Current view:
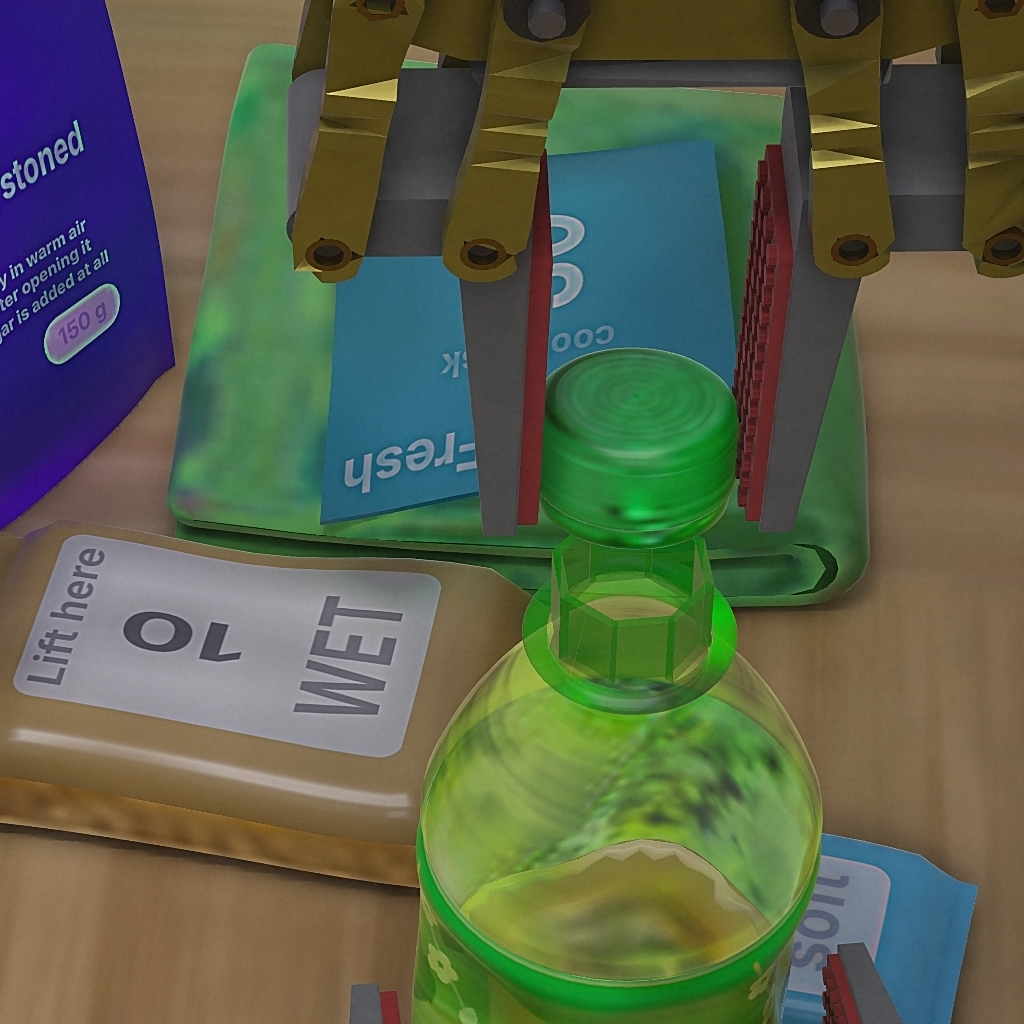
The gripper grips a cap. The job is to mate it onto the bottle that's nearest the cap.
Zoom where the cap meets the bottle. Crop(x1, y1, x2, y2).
crop(430, 300, 780, 650)
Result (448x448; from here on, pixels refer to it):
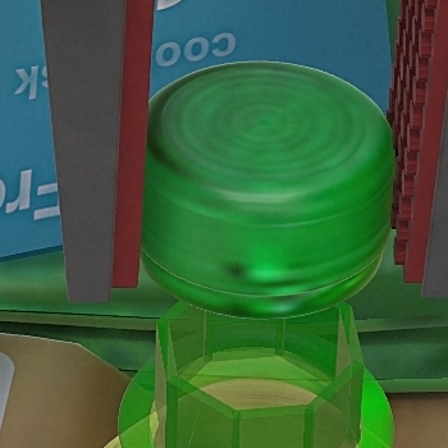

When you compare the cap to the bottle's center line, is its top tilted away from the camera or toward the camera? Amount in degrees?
10.2° away

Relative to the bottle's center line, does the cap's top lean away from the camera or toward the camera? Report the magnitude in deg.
10.2° away

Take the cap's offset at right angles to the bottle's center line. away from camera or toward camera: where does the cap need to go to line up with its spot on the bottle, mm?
toward camera, 2 mm

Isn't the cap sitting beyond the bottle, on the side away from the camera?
Yes

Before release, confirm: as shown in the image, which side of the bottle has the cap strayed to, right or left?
Left

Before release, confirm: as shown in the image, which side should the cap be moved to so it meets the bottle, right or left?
Right
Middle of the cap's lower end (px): (258, 248)
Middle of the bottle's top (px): (259, 343)
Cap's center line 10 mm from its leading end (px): (261, 175)
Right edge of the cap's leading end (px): (382, 253)
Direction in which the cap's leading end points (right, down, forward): [-0.01, 0.81, 0.58]
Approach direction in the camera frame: [-0.01, 0.69, 0.72]
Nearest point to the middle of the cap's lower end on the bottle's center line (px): (263, 262)
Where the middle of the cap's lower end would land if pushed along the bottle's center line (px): (255, 329)
